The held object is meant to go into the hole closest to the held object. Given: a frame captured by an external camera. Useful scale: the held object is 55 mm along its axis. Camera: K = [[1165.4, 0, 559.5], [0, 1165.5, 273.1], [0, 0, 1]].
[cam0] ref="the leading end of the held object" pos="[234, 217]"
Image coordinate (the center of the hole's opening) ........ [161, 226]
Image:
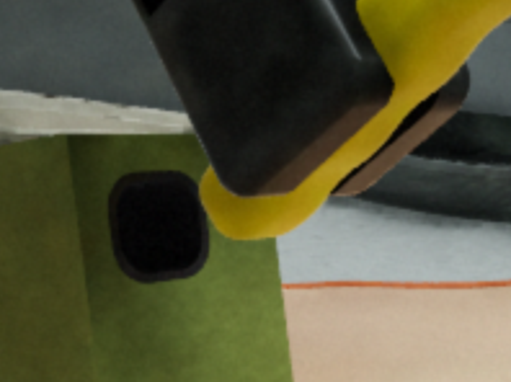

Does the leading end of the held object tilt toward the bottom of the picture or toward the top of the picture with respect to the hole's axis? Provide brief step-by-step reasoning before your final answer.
Leading end at [234, 217]
30 mm back along its center line: [396, 46]
If it were straight, that would be at [443, 190]
The difference has a component of 150.7 px toward the top of the picture
At about 9.98 px/mm, that's 150.7 / 9.98 = 15.1 mm
Its back end leans asin(15.1 / 30) = 30° that way, so its leading end points toward the bottom of the picture
So: down
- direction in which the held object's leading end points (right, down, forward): [-0.68, 0.56, 0.47]
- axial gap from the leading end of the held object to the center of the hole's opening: 12.8 mm
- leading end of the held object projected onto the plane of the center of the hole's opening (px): [160, 227]
